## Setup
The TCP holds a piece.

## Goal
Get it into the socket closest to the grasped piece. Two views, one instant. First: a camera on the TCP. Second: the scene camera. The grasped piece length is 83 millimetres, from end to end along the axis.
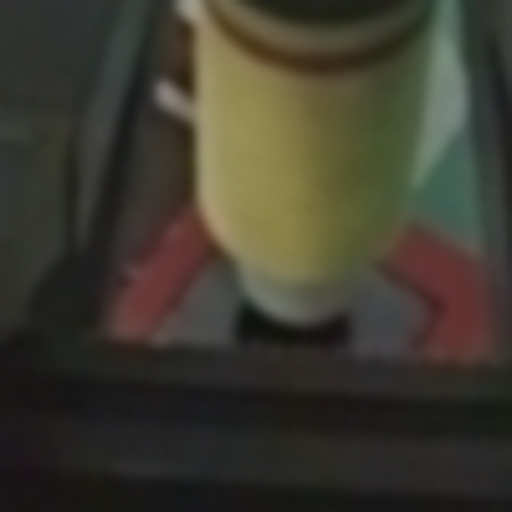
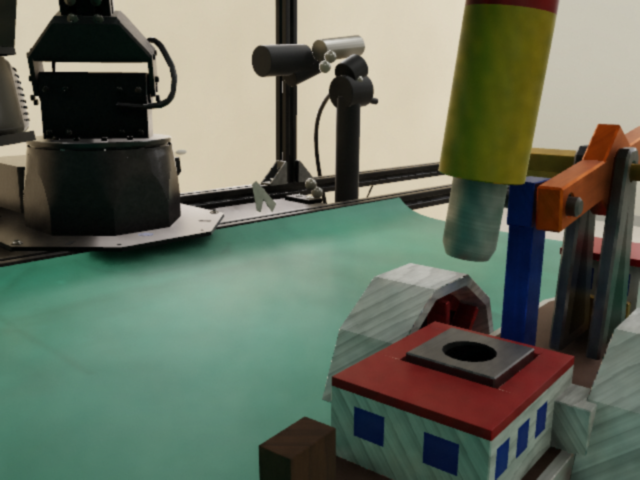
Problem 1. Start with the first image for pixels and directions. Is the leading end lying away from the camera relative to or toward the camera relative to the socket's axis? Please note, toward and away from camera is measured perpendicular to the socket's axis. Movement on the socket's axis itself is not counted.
Toward
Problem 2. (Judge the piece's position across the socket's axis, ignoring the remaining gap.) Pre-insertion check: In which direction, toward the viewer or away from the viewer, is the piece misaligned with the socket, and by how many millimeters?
Toward the viewer, 2.2 mm
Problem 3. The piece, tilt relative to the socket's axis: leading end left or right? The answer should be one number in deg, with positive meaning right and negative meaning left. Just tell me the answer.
1
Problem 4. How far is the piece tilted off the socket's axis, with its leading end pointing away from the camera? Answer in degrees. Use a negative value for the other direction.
-6
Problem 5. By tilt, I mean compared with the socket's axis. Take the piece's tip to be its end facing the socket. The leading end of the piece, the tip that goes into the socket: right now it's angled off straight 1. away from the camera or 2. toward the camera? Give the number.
2
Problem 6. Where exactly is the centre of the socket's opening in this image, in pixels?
(293, 334)
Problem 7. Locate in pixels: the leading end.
(303, 277)
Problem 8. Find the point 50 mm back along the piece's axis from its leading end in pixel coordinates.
(315, 42)
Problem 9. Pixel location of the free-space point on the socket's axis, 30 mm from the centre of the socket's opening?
(302, 249)
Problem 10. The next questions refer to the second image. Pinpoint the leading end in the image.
(467, 255)
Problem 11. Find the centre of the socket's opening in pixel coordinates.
(469, 351)
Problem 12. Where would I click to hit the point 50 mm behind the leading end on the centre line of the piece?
(501, 61)
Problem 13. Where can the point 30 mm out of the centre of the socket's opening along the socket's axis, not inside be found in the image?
(476, 244)
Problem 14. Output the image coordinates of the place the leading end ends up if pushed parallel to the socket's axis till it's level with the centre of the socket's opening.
(461, 351)
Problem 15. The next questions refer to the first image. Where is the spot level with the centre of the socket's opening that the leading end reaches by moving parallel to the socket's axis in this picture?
(295, 351)
